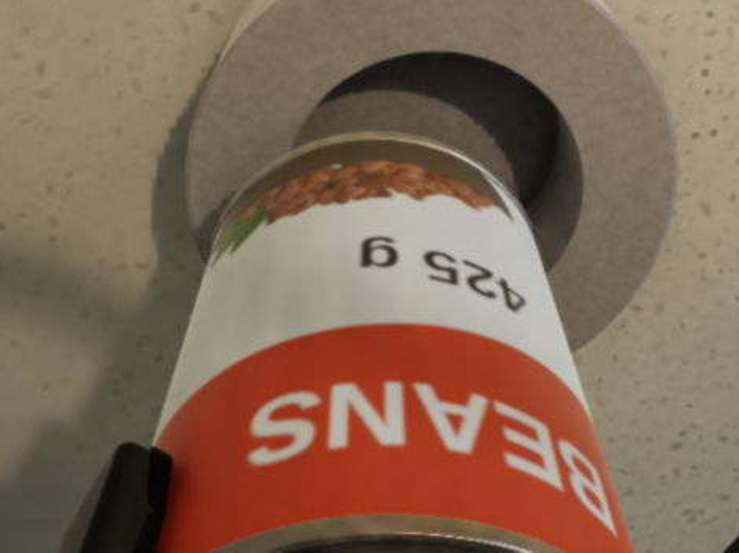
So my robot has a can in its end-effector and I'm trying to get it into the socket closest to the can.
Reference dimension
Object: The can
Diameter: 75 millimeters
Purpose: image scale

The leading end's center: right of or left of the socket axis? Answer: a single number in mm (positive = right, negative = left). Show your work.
Leading end at [375, 286], socket at [434, 196]
Gap along the axis ≈ 33.4 mm
Pushed straight in, it lands at [376, 219]
Its miss has a component of 59.3 px left
Scale that way ≈ 3.94 px/mm
Offset = 59.3 / 3.94 = 15.1 mm
=> -15.1
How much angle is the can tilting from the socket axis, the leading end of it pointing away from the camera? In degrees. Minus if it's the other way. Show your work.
Leading end at [375, 286]
50 mm back along its center line: [377, 432]
If it were straight, that would be at [374, 430]
The difference has a component of 2.2 px away from the camera
At about 4.56 px/mm, that's 2.2 / 4.56 = 0.5 mm
Its tail end leans asin(0.5 / 50) = 1° that way, so its leading end points toward the camera
=> -1
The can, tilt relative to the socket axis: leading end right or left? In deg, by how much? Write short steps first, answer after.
Leading end at [375, 286]
50 mm back along its center line: [377, 432]
If it were straight, that would be at [374, 430]
The difference has a component of 2.0 px right
At about 5.66 px/mm, that's 2.0 / 5.66 = 0.4 mm
Its tail end leans asin(0.4 / 50) = 0° that way
=> 0°
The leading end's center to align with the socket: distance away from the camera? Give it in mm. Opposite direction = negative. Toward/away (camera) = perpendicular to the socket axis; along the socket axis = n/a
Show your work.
Leading end at [375, 286], socket at [434, 196]
Gap along the axis ≈ 33.4 mm
Pushed straight in, it lands at [376, 219]
Its miss has a component of 19.9 px away from the camera
Scale that way ≈ 3.54 px/mm
Offset = 19.9 / 3.54 = 5.6 mm
=> -5.6
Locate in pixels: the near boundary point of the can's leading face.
[364, 130]
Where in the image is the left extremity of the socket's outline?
[283, 204]
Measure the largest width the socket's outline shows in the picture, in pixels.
300
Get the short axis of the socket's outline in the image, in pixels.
270
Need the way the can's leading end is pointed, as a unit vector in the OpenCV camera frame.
[-0.05, -0.41, 0.91]
